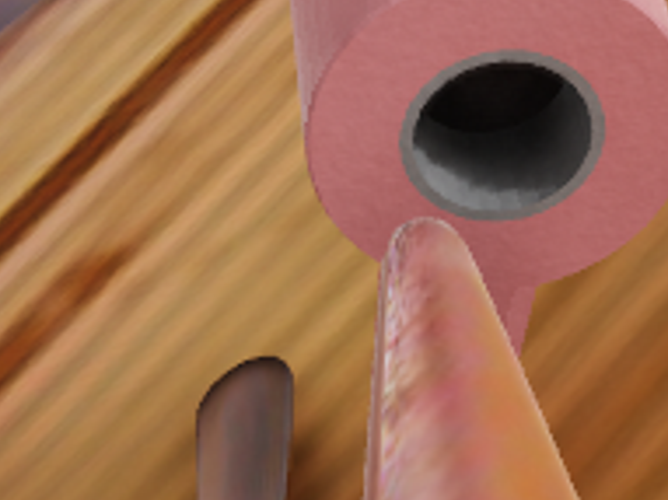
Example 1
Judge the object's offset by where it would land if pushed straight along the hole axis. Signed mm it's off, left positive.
8.2 mm

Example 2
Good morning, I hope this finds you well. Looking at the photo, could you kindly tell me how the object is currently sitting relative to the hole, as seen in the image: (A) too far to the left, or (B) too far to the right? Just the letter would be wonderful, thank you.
A

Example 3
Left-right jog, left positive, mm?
-8.2 mm

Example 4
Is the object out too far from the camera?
Yes

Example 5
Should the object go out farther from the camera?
No
